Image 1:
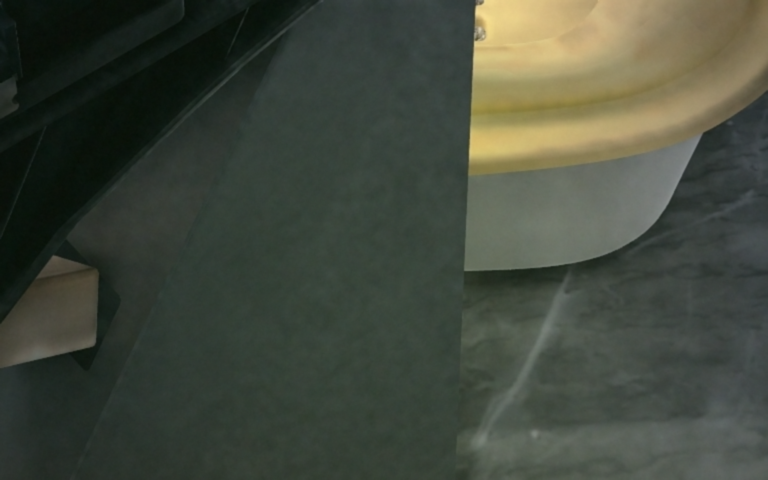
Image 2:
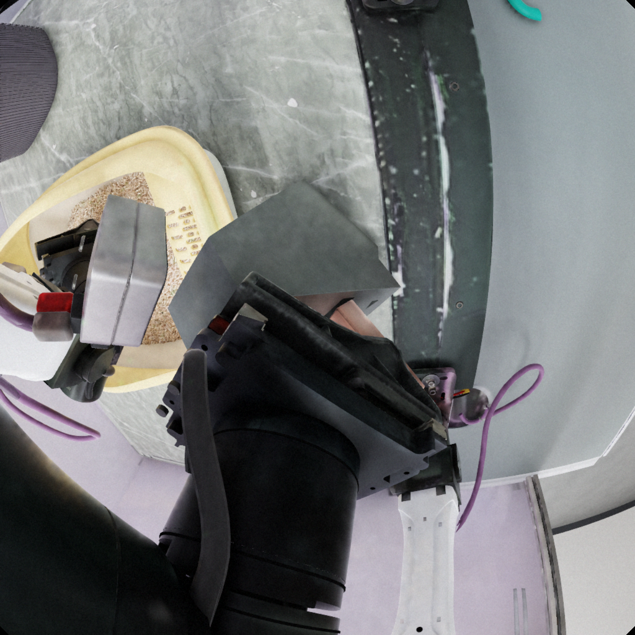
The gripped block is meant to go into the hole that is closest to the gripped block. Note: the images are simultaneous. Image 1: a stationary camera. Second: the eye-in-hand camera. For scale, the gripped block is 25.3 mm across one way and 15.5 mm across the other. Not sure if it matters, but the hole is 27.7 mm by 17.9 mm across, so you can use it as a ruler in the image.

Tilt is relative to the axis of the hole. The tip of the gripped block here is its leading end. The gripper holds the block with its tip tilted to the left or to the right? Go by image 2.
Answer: The tip is tilted to the left.
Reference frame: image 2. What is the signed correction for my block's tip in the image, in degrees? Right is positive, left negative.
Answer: 5°
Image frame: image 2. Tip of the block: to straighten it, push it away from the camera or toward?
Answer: Away
